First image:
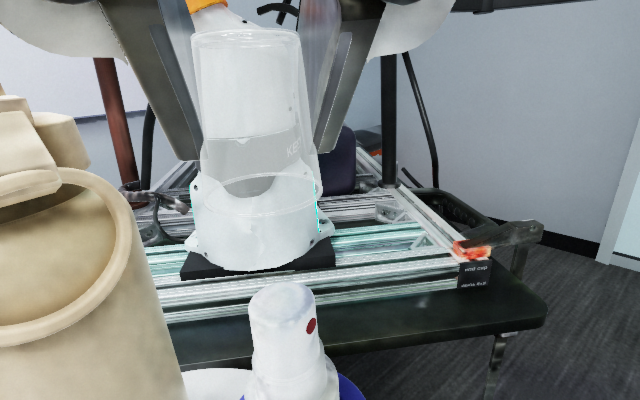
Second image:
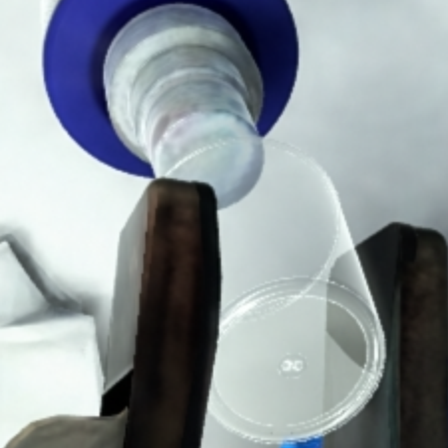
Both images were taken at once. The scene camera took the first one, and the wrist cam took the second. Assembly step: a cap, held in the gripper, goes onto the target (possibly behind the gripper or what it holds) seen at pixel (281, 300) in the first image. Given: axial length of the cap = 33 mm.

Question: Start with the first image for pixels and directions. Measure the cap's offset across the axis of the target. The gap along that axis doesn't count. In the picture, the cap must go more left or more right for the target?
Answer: More right
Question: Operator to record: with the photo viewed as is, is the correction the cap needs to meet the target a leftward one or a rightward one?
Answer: Rightward
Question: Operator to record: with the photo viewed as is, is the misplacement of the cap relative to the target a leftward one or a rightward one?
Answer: Leftward
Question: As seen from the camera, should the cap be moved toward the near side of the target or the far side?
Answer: near
